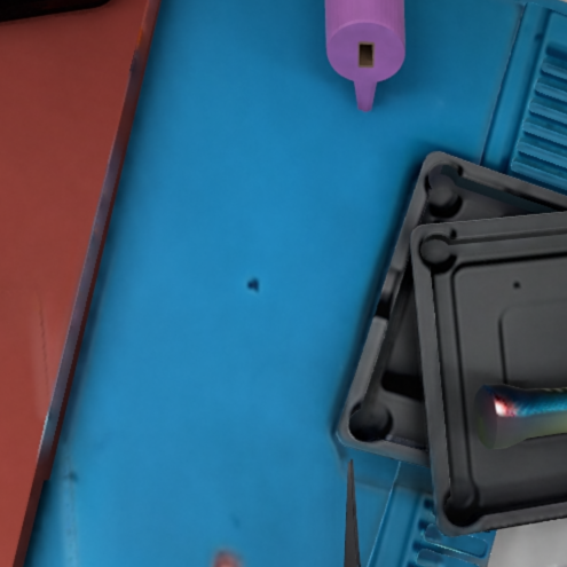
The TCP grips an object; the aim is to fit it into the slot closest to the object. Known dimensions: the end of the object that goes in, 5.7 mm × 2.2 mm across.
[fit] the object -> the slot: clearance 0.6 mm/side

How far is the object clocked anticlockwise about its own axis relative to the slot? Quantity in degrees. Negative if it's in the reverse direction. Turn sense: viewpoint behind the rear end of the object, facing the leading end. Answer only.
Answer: 6
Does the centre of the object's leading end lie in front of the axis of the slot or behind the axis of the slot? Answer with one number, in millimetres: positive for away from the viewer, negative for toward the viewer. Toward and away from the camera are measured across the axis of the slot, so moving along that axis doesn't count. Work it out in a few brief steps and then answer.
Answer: Leading end at (350, 460), slot at (366, 55)
Gap along the axis ≈ 102.0 mm
Pushed straight in, it lands at (338, 48)
Its miss has a component of 6.2 px toward the viewer
Scale that way ≈ 3.15 px/mm
Offset = 6.2 / 3.15 = 2.0 mm
Answer: -2.0
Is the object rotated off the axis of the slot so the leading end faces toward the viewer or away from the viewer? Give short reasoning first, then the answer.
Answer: Leading end at (350, 460)
20 mm back along its center line: (352, 539)
If it were straight, that would be at (352, 541)
The difference has a component of 1.4 px away from the viewer
At about 1.01 px/mm, that's 1.4 / 1.01 = 1.4 mm
Its rear end leans asin(1.4 / 20) = 4° that way, so its leading end points toward the viewer
Answer: toward
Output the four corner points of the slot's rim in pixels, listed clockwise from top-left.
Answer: (359, 43), (373, 44), (372, 65), (359, 65)
